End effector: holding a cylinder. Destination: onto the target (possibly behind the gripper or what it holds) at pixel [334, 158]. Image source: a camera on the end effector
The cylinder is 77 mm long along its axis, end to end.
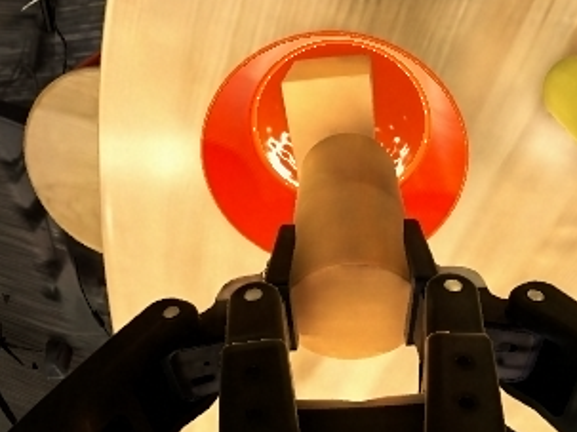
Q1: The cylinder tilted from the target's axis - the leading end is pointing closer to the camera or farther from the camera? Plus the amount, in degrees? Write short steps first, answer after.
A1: Leading end at (348, 175)
50 mm back along its center line: (352, 254)
If it were straight, that would be at (341, 254)
The difference has a component of 1.4 px closer to the camera
At about 2.51 px/mm, that's 1.4 / 2.51 = 0.6 mm
Its rear end leans asin(0.6 / 50) = 1° that way, so its leading end points farther from the camera
Answer: 1 degree farther
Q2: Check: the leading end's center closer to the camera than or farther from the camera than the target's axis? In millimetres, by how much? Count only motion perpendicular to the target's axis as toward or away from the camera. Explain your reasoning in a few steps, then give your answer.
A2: Leading end at (348, 175), target at (334, 158)
Gap along the axis ≈ 23.7 mm
Pushed straight on, it lands at (350, 150)
Its miss has a component of 10.6 px closer to the camera
Scale that way ≈ 1.98 px/mm
Offset = 10.6 / 1.98 = 5.4 mm
Answer: 5.4 mm closer
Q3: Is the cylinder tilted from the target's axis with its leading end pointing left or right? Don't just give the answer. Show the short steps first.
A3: Leading end at (348, 175)
50 mm back along its center line: (352, 254)
If it were straight, that would be at (341, 254)
The difference has a component of 10.7 px right
At about 3.24 px/mm, that's 10.7 / 3.24 = 3.3 mm
Its rear end leans asin(3.3 / 50) = 4° that way, so its leading end points left
Answer: left
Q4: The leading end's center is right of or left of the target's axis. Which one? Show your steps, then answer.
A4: Leading end at (348, 175), target at (334, 158)
Gap along the axis ≈ 23.7 mm
Pushed straight on, it lands at (350, 150)
Its miss has a component of 14.9 px right
Scale that way ≈ 2.23 px/mm
Offset = 14.9 / 2.23 = 6.7 mm
Answer: right
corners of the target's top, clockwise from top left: (280, 83), (370, 75), (381, 224), (306, 229)
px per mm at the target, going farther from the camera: 2.0
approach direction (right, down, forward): [0.01, -0.66, 0.75]
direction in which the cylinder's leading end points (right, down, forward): [-0.06, -0.66, 0.75]
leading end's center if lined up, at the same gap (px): (330, 185)
